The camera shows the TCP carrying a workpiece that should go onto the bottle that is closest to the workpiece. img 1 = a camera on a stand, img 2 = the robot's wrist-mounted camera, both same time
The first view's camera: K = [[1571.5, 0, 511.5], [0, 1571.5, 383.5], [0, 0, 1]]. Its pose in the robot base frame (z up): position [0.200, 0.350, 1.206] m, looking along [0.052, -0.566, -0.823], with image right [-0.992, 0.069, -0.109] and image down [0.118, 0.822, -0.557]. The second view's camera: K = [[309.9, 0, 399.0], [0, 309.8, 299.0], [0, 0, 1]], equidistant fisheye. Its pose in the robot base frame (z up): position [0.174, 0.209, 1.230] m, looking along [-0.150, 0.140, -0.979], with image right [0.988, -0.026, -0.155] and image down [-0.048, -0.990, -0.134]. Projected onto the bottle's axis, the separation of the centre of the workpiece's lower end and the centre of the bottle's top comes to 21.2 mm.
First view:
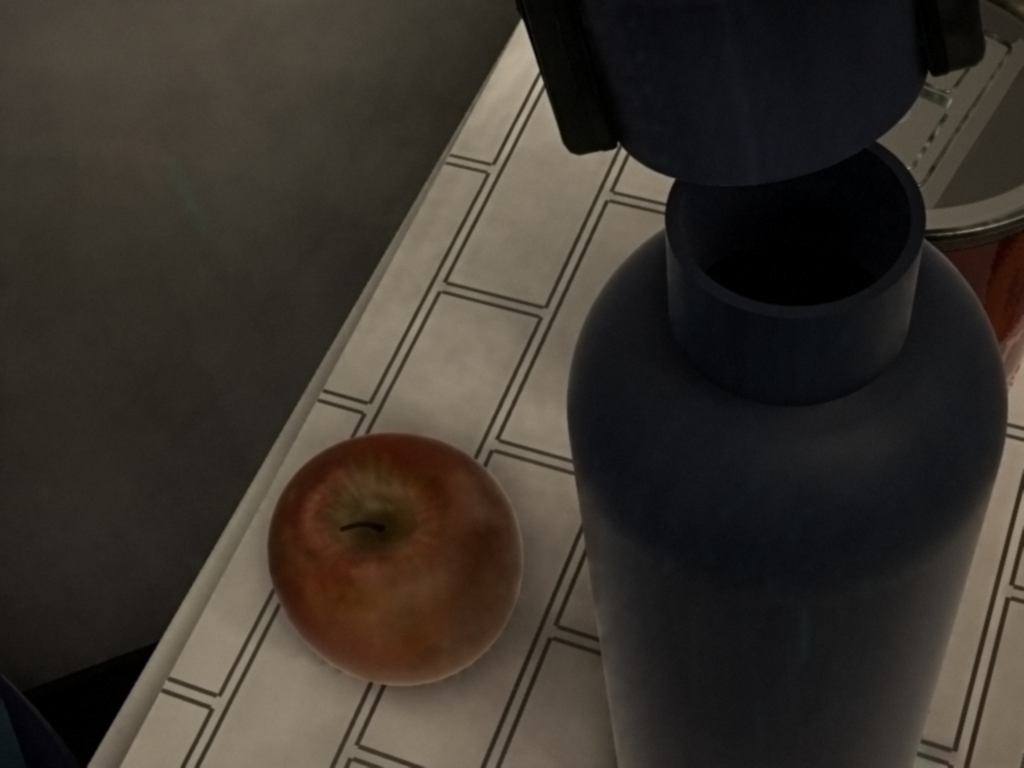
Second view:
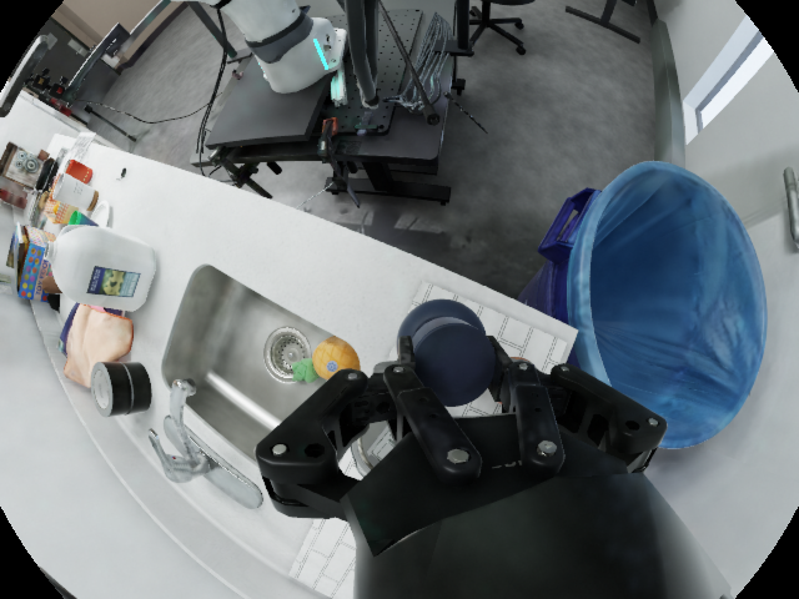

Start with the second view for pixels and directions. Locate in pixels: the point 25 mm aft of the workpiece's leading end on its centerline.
(453, 365)

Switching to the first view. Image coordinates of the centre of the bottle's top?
(794, 214)

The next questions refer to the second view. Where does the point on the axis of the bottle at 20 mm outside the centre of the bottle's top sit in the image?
(439, 345)

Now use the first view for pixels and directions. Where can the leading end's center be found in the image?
(765, 84)

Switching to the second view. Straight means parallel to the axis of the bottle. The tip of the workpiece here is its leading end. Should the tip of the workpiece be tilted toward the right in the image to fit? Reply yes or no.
yes

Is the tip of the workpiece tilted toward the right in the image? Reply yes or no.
no

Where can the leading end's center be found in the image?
(445, 354)

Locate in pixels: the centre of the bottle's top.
(440, 344)

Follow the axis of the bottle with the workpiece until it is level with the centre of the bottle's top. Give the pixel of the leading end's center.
(446, 352)

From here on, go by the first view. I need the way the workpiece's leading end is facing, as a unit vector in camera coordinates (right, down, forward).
[0.27, 0.68, 0.68]

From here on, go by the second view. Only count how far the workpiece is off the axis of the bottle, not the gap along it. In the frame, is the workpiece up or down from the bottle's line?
It's down from the line in the frame.

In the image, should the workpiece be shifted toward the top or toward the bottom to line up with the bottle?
Toward the top

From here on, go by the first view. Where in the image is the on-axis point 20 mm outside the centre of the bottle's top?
(799, 115)

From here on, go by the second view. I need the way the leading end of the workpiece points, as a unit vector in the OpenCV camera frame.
[-0.01, -0.05, 1.00]

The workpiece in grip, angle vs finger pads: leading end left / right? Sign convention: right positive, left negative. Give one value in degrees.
0.4

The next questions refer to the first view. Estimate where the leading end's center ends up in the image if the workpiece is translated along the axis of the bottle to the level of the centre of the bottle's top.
(762, 190)

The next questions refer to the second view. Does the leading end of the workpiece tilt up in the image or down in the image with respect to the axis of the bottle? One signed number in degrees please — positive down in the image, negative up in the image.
-10.7

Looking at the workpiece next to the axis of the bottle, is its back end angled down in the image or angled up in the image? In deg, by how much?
down, 10.7°

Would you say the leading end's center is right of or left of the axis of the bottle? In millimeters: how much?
right, 3.8 mm

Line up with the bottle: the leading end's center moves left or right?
left
